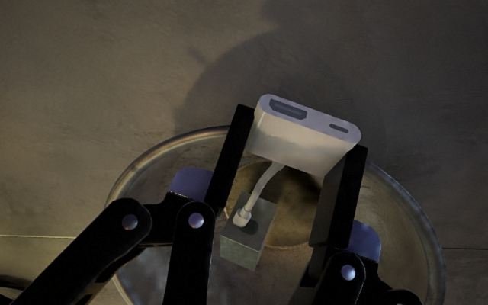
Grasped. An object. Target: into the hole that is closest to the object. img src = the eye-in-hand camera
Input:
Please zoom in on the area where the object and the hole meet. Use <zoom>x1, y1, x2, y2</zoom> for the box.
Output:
<zoom>180, 170, 280, 270</zoom>
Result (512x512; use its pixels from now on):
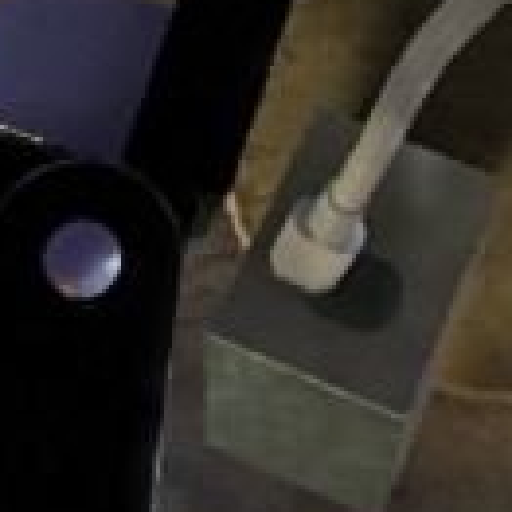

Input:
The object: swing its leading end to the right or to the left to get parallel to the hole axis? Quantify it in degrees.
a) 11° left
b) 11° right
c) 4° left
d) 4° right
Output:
b

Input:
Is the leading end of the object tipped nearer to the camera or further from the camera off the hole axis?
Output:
Further

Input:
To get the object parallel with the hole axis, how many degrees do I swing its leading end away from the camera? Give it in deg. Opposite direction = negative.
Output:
-3

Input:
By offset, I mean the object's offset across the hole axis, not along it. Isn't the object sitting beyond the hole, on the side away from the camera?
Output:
No

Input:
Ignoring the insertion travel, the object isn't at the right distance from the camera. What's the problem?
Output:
It's too close to the camera.
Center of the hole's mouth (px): [350, 287]
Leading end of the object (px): [292, 282]
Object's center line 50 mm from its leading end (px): [403, 119]
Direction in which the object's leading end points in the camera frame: [-0.23, 0.49, 0.84]
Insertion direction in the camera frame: [-0.05, 0.57, 0.82]
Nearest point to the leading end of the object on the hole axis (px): [351, 281]
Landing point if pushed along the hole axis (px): [292, 288]
